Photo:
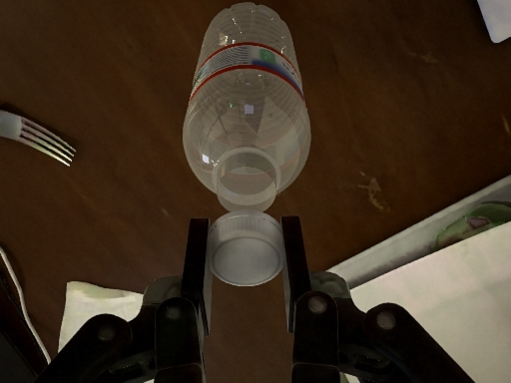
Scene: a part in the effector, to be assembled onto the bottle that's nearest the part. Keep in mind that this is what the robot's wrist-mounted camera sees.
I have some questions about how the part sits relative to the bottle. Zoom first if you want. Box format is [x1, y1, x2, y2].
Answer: [150, 130, 340, 320]
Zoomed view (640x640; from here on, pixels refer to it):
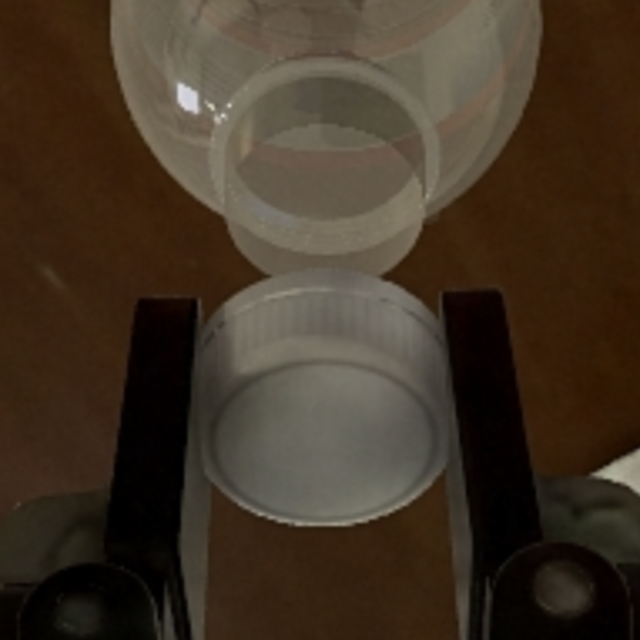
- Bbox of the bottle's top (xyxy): [223, 123, 425, 290]
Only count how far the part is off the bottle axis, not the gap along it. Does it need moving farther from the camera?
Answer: No.
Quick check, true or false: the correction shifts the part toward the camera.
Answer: True
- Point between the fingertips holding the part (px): [323, 351]
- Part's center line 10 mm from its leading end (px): [323, 432]
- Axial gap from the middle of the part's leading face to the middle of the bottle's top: 24.9 mm
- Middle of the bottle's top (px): [324, 209]
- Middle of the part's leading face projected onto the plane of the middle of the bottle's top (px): [324, 236]
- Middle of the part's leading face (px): [323, 367]
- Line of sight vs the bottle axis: 35 degrees
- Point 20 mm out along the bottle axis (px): [323, 311]
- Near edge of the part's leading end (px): [324, 267]
